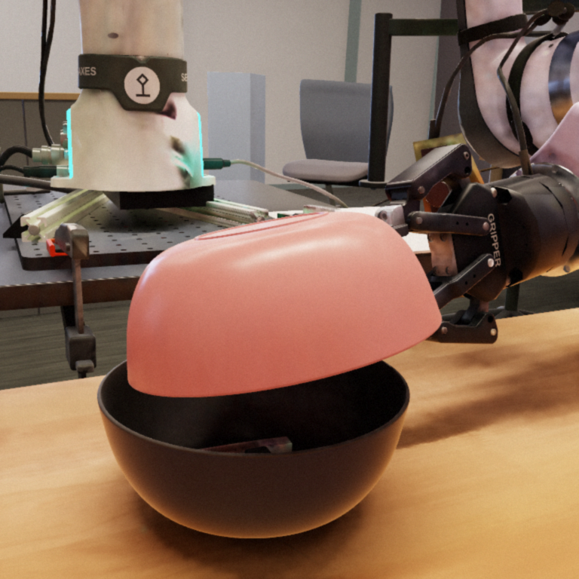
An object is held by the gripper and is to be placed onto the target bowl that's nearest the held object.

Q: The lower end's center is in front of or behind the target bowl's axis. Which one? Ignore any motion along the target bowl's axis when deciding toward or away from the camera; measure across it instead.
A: In front
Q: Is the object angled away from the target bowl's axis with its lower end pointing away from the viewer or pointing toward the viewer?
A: Toward
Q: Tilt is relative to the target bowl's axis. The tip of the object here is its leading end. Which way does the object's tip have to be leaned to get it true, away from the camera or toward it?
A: Away
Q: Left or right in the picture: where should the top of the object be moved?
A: Right
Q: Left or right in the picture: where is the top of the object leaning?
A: Left
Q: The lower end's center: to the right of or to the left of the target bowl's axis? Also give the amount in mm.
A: 16.0 mm right
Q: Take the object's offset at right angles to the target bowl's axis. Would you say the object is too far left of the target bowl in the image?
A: No
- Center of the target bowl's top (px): (255, 382)
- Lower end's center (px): (284, 343)
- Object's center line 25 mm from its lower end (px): (275, 299)
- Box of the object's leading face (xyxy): [128, 304, 441, 397]
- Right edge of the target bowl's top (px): (408, 382)
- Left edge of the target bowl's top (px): (100, 381)
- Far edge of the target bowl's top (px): (258, 333)
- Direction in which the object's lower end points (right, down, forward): [0.19, 0.97, 0.15]
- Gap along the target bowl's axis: 23.4 mm
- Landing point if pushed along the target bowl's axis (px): (284, 383)
